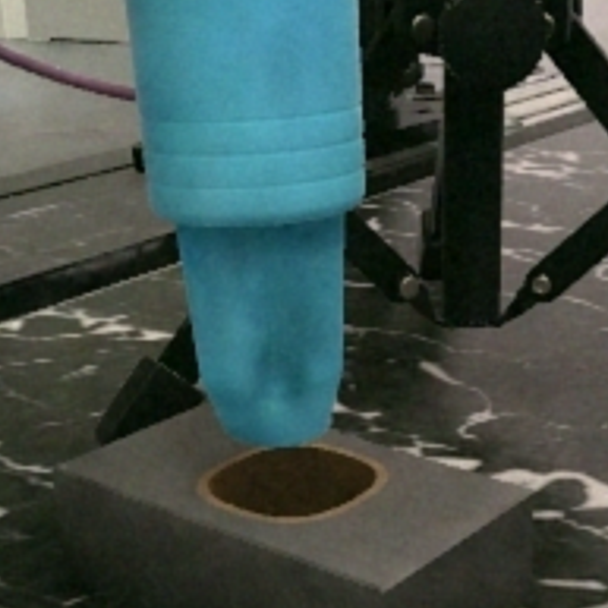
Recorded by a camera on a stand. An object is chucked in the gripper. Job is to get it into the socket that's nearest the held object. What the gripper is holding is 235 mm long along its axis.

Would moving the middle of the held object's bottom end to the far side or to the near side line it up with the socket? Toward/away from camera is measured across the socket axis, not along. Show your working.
Leading end at [277, 432], socket at [292, 479]
Gap along the axis ≈ 11.7 mm
Pushed straight in, it lands at [280, 498]
Its miss has a component of 18.2 px to the near side
Scale that way ≈ 2.59 px/mm
Offset = 18.2 / 2.59 = 7.0 mm
Answer: Far side
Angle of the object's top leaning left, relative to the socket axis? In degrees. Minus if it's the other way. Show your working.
Leading end at [277, 432]
50 mm back along its center line: [251, 106]
If it were straight, that would be at [260, 107]
The difference has a component of 9.7 px left
At about 7.01 px/mm, that's 9.7 / 7.01 = 1.4 mm
Its top leans asin(1.4 / 50) = 2° that way, so its leading end points right
Answer: 2
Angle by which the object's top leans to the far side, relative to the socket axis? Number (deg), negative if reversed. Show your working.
If it were straight, the object would be seen about 67° from end-on
It's seen about 70° from end-on
Its top leans 70 - 67 = 3° to the far side, so its leading end points to the near side
Answer: 3
